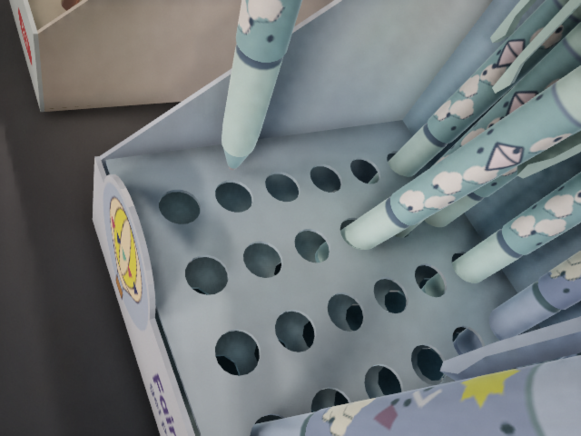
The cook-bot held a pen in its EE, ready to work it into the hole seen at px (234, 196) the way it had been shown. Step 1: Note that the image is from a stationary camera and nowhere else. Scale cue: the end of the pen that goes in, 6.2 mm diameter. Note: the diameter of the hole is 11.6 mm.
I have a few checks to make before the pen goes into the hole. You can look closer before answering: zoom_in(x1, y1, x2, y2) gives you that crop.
zoom_in(150, 100, 310, 260)
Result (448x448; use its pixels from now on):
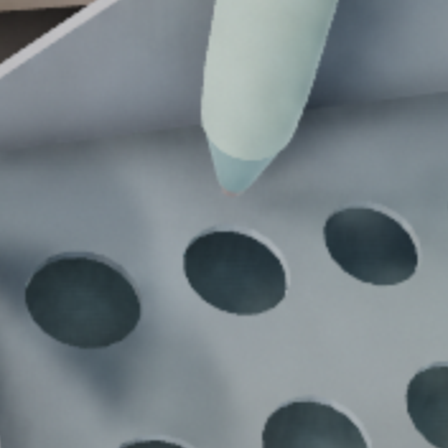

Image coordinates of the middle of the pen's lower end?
(232, 188)

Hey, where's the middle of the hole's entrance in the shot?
(236, 269)

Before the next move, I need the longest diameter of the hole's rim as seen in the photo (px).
109 px

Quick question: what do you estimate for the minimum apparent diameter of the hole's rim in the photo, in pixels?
85 px

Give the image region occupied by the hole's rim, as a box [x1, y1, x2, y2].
[183, 226, 289, 315]

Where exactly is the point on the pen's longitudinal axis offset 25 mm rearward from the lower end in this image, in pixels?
(263, 53)

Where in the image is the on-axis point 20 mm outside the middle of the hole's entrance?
(286, 150)

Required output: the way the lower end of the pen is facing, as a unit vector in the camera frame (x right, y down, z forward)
[-0.22, 0.41, 0.89]

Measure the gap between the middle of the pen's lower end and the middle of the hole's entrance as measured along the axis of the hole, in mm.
3 mm

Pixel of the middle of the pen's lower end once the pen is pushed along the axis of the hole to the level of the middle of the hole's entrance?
(224, 207)

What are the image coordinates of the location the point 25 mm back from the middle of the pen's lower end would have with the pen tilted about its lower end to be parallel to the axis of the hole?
(294, 23)

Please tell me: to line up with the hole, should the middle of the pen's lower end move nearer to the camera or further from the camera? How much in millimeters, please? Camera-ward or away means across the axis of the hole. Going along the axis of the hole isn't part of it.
nearer, 7 mm

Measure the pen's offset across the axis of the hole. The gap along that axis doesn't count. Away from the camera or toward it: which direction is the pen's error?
Away from the camera.

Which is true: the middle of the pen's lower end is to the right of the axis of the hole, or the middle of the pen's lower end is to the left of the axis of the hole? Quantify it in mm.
left, 4 mm

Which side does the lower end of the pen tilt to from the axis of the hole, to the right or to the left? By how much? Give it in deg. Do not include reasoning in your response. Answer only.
right, 4 degrees

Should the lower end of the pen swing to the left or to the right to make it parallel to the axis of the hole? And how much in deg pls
left, 4 degrees

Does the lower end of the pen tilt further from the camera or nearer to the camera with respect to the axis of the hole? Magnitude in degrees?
further, 11 degrees
